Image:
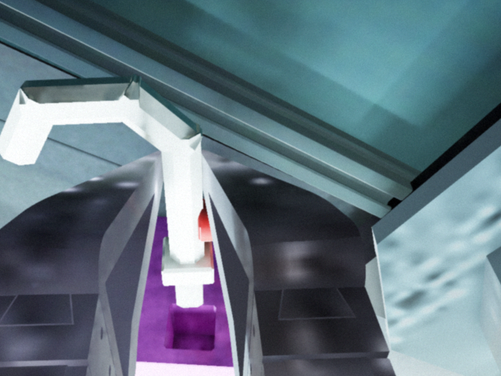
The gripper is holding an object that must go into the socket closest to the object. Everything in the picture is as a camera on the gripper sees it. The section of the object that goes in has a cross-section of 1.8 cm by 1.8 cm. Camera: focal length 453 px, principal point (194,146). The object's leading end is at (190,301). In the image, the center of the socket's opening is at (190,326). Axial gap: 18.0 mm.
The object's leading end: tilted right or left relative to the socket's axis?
Left
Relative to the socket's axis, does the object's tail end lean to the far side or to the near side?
Far side
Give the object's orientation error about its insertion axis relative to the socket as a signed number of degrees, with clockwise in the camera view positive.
-6°
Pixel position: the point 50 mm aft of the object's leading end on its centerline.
(184,197)
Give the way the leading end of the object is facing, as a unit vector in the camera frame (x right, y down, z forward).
[0.03, 0.86, 0.51]
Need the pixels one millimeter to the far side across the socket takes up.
2.3
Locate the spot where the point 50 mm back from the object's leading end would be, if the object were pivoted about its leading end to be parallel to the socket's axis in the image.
(181,210)
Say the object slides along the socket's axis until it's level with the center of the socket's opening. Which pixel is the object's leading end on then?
(192,326)
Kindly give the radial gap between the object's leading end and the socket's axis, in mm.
0.9 mm
